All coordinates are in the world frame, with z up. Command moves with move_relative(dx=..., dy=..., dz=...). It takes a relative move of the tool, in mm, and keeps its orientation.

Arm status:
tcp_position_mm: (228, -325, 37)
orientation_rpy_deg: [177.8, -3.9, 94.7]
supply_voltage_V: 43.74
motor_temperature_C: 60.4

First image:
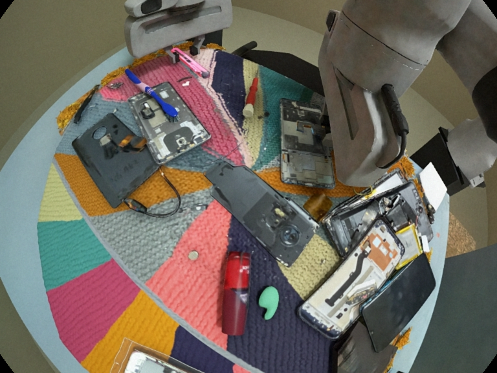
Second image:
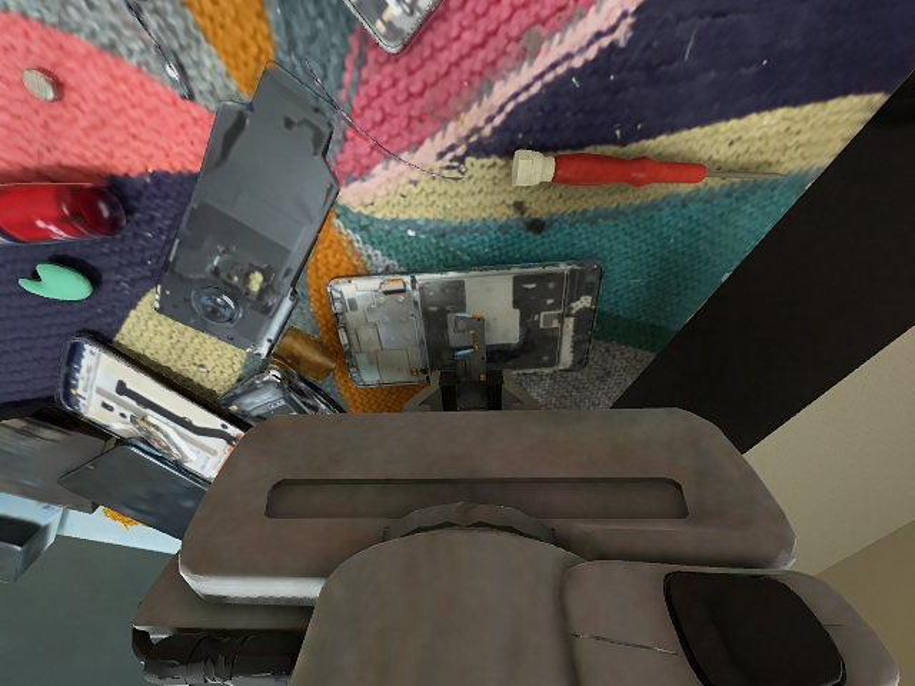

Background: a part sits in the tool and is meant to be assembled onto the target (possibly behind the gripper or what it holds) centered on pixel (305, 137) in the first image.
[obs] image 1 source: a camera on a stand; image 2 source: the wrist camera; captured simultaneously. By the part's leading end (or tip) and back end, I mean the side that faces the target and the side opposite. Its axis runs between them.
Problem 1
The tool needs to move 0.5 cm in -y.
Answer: move_relative(dx=0, dy=-5, dz=0)

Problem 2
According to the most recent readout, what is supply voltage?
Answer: 43.74 V
